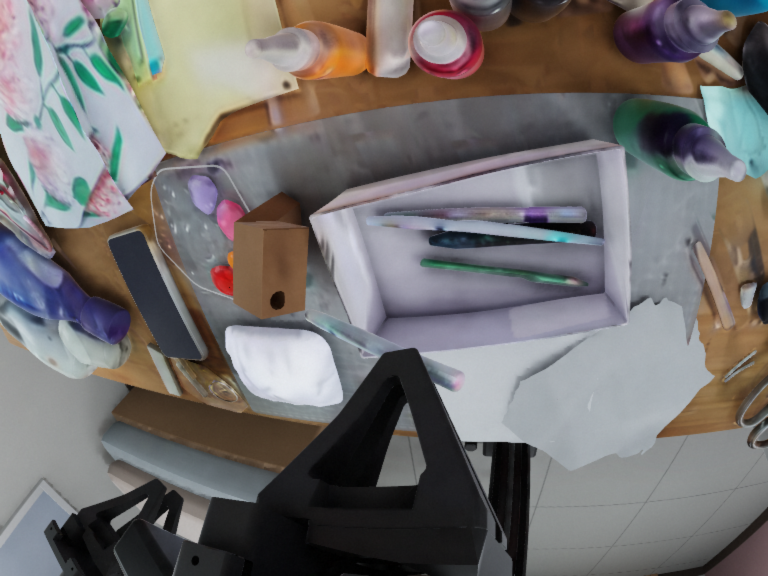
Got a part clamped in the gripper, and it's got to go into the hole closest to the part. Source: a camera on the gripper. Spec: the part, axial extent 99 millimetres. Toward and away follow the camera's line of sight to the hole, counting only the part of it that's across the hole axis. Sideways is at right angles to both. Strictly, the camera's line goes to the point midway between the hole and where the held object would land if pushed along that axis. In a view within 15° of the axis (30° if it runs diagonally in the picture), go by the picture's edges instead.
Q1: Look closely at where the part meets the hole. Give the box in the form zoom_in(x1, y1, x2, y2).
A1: zoom_in(240, 230, 370, 360)
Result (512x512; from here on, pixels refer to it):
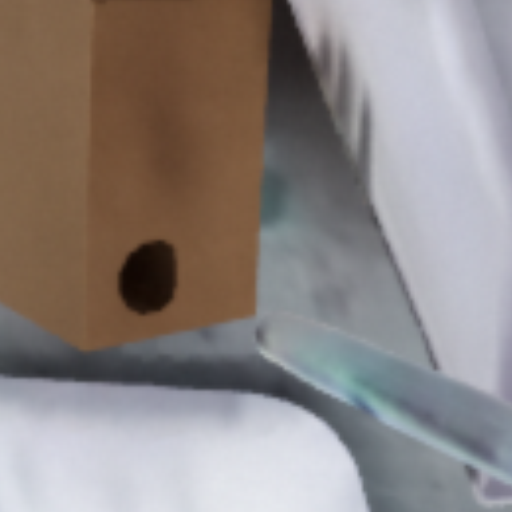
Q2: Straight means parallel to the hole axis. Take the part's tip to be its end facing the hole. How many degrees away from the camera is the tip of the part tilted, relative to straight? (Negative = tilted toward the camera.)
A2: 6°
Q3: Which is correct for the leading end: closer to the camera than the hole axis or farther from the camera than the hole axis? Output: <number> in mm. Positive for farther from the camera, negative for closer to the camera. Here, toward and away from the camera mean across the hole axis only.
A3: 3.1
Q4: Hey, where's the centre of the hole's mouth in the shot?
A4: [151, 277]
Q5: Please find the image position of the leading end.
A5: [268, 330]
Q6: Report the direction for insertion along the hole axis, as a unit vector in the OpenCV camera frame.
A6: [-0.75, -0.24, 0.62]
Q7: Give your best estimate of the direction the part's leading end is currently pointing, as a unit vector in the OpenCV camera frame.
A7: [-0.69, -0.21, 0.69]
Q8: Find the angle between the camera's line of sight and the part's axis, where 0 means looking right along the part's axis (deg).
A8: 37
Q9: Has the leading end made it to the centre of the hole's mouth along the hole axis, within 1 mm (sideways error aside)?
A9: No
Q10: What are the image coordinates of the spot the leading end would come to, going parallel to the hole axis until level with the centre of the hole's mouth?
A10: [167, 282]
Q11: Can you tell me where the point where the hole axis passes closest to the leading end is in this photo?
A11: [252, 325]
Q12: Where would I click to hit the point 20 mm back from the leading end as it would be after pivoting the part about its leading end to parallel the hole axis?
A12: [365, 375]
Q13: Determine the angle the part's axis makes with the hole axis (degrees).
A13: 6
